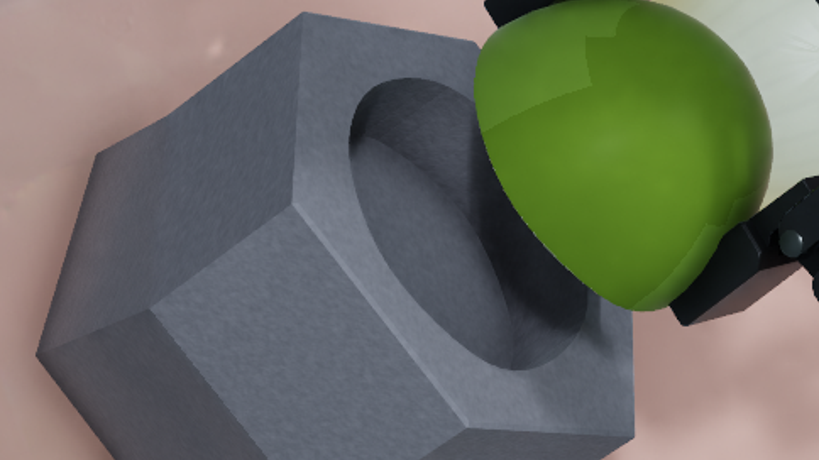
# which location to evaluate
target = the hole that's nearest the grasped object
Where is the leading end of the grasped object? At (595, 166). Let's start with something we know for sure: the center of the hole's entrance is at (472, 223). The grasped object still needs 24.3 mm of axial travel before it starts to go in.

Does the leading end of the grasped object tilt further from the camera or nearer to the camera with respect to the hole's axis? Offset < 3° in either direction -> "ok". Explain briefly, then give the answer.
If it were straight, the grasped object would be seen about 61° from end-on
It's seen about 60° from end-on
Its rear end leans 61 - 60 = 1° nearer to the camera, so its leading end points further from the camera
Answer: ok

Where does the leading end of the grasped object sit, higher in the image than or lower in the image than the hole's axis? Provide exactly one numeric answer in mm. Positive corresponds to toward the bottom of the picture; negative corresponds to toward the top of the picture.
+3.9

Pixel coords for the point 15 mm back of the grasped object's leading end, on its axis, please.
(662, 118)

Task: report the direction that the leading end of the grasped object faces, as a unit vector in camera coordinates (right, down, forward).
[-0.69, 0.50, 0.52]

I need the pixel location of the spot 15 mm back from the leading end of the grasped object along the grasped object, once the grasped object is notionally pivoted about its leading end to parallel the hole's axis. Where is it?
(663, 118)

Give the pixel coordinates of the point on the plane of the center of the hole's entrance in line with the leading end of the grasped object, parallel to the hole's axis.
(488, 241)

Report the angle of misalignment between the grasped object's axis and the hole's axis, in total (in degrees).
1°
